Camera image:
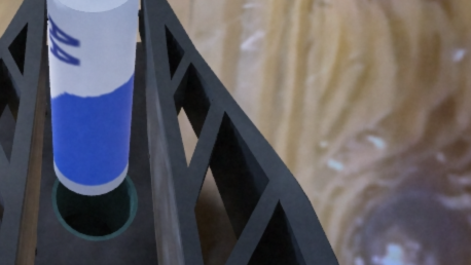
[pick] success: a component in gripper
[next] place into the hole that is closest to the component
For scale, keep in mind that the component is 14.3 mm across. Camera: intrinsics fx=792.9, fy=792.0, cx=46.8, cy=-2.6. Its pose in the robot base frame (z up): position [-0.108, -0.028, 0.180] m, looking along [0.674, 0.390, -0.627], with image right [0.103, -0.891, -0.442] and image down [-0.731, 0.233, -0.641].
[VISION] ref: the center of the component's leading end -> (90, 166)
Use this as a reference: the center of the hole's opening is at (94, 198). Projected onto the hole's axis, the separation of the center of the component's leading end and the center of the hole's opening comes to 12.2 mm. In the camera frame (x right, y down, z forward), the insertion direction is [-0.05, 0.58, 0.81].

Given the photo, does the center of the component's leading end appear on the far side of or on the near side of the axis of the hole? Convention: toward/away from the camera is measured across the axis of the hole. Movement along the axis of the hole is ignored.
far side

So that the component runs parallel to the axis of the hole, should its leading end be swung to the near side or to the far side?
far side

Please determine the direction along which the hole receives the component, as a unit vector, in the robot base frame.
[0.11, 0.50, -0.86]

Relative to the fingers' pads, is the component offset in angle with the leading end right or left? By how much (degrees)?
0 degrees

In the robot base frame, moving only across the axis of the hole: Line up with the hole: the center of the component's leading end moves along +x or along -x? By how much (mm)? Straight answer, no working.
-x, 1.4 mm

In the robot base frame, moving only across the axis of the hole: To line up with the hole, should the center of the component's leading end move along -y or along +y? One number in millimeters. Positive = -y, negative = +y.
+1.7

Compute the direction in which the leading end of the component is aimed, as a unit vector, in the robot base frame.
[-0.06, 0.41, -0.91]

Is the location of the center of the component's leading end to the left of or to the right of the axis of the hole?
left

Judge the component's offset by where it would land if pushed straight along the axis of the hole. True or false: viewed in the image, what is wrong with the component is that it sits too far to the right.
False
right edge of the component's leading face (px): (127, 173)
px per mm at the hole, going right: 4.9
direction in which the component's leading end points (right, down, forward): [0.03, 0.72, 0.69]
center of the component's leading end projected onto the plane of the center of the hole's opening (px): (85, 190)
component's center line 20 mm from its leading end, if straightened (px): (101, 118)
